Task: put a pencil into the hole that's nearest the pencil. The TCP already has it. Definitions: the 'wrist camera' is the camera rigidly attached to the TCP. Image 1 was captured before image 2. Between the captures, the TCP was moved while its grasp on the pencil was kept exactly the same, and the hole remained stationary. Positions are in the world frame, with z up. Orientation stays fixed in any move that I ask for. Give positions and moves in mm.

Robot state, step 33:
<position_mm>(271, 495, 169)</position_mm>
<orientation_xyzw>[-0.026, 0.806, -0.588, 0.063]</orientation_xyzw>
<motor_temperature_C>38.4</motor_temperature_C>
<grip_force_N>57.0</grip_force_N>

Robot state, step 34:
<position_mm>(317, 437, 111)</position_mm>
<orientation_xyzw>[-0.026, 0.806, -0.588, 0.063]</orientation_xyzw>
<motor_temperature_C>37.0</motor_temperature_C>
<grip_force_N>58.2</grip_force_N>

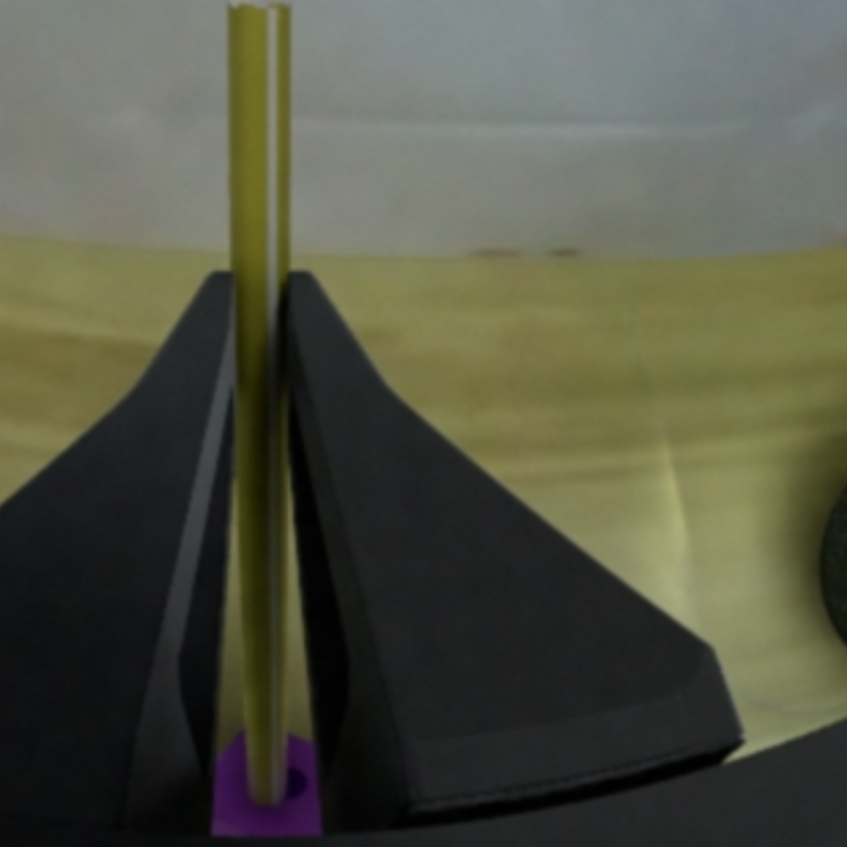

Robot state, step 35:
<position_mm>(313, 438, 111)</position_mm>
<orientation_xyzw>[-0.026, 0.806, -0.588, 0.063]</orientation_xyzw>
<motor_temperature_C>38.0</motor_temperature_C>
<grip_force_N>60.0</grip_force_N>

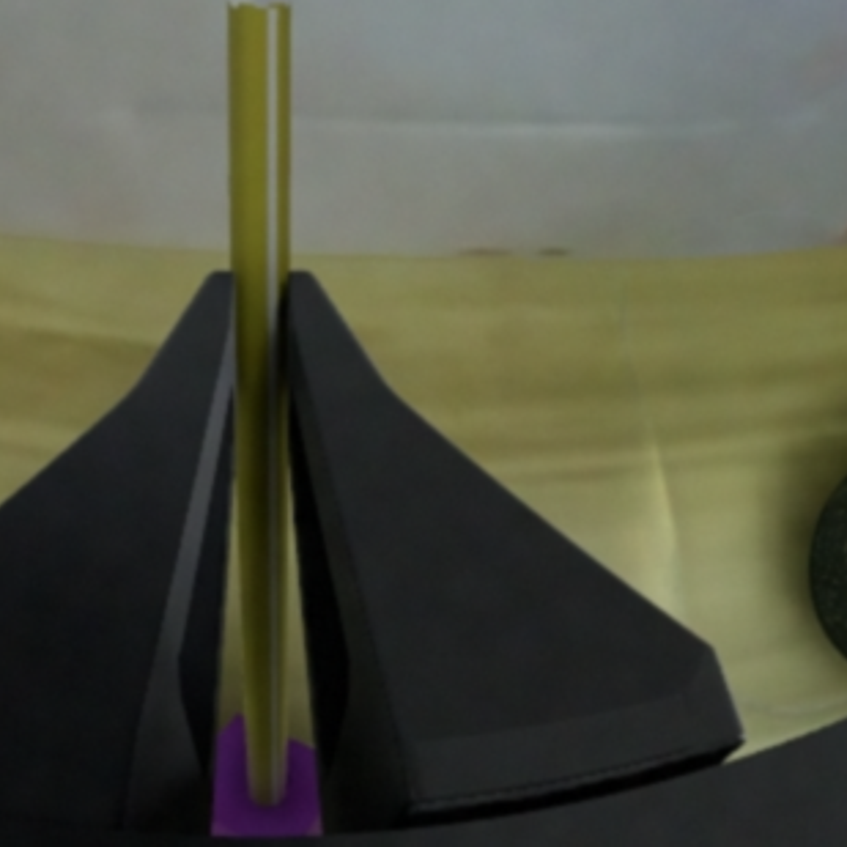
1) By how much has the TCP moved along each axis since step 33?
(42, -57, -58)
